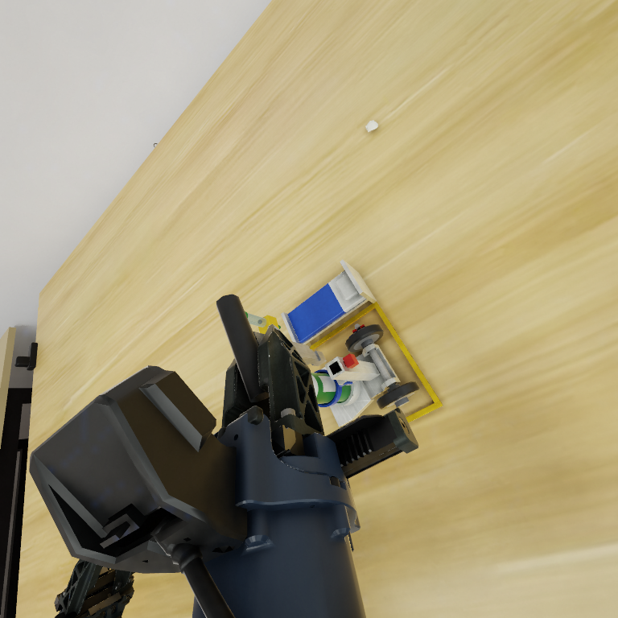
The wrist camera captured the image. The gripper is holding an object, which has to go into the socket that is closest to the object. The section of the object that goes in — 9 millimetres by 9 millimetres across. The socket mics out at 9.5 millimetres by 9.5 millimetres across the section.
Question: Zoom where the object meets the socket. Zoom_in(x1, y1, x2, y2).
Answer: zoom_in(250, 310, 350, 410)
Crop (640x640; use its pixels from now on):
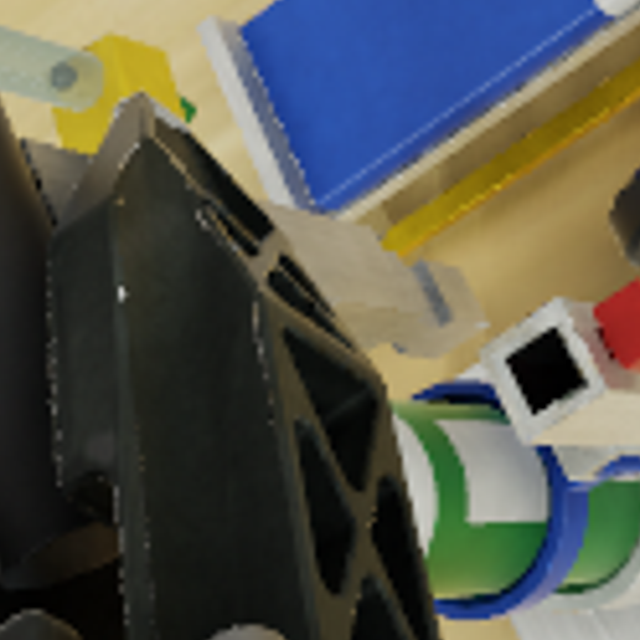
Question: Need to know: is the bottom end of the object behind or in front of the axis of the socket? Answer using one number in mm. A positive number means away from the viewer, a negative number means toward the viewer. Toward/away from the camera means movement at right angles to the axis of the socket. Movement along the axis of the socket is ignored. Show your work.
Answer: Leading end at (459, 315), socket at (539, 370)
Gap along the axis ≈ 17.3 mm
Pushed straight in, it lands at (520, 324)
Its miss has a component of 24.1 px away from the viewer
Scale that way ≈ 6.38 px/mm
Offset = 24.1 / 6.38 = 3.8 mm
=> 3.8
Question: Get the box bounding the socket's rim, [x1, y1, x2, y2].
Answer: [495, 319, 585, 421]
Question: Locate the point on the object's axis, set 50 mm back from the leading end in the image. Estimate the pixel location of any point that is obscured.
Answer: (270, 280)
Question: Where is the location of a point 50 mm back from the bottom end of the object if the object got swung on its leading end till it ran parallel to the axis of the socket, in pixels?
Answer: (235, 282)
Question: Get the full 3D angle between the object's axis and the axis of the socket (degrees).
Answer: 5°
